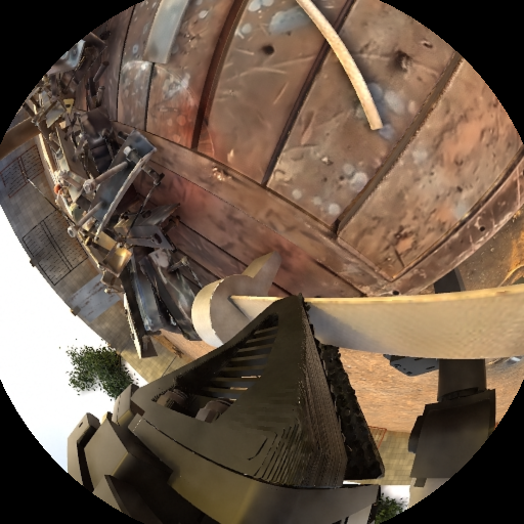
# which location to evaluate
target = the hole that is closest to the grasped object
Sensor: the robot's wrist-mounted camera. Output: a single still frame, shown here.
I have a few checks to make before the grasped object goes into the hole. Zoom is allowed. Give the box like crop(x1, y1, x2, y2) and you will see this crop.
crop(190, 180, 440, 430)
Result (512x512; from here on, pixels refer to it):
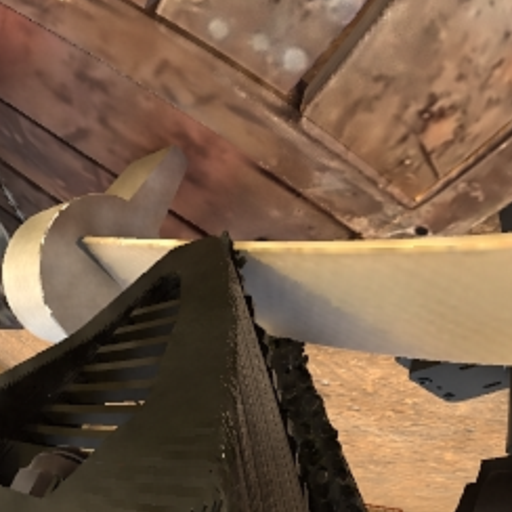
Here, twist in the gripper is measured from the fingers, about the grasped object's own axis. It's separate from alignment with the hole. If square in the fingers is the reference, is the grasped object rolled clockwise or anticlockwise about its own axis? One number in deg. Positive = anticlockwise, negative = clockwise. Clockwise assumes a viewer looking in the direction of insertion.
0.7
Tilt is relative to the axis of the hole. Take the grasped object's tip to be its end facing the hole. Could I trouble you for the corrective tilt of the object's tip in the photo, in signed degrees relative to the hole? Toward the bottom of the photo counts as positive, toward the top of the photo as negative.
+8.7°
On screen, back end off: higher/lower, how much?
Lower, 8.7°
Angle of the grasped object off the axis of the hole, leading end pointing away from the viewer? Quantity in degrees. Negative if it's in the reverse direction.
7.2
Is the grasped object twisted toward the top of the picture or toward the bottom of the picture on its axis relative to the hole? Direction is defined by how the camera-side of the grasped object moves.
Up
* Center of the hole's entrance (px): (111, 271)
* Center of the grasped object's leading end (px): (112, 272)
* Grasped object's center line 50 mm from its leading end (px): (198, 286)
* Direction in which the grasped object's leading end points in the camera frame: [-0.57, 0.12, 0.81]
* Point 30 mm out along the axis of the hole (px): (163, 264)
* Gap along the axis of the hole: 1.2 mm
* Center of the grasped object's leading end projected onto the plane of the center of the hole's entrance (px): (110, 272)
